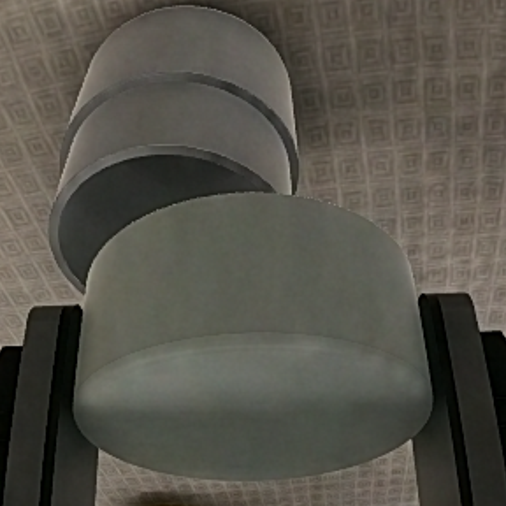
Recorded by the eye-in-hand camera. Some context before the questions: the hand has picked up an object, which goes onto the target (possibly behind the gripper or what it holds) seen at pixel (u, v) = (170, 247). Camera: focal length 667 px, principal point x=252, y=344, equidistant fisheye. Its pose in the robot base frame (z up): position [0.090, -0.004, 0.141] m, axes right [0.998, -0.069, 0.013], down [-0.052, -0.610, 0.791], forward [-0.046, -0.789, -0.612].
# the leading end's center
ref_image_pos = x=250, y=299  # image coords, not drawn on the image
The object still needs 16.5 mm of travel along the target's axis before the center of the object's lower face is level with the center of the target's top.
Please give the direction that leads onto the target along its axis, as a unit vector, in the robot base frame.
[0.00, 0.00, -1.00]
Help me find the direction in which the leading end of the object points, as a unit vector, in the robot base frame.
[0.00, 0.16, -0.99]
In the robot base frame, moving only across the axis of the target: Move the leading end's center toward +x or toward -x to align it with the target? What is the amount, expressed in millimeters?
14 mm -x
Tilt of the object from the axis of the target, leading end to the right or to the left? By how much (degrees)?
1 degree left
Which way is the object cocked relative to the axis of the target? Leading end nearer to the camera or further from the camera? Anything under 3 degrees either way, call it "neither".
Nearer
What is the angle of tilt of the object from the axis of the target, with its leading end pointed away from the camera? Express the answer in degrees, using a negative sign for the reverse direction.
-9
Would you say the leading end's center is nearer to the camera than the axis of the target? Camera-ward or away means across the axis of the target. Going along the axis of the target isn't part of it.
Yes
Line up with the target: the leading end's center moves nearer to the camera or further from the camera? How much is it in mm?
5 mm further
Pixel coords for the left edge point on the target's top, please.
x=48, y=243
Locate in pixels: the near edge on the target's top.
x=170, y=144
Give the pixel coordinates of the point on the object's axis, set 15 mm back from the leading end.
x=252, y=385
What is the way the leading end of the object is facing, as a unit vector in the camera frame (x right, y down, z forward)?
[-0.02, -0.88, 0.48]
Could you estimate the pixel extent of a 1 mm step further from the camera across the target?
4.0
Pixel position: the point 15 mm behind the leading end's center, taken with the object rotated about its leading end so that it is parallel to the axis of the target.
x=251, y=377
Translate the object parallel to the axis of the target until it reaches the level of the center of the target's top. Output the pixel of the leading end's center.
x=249, y=229
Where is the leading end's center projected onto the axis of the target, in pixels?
x=163, y=317
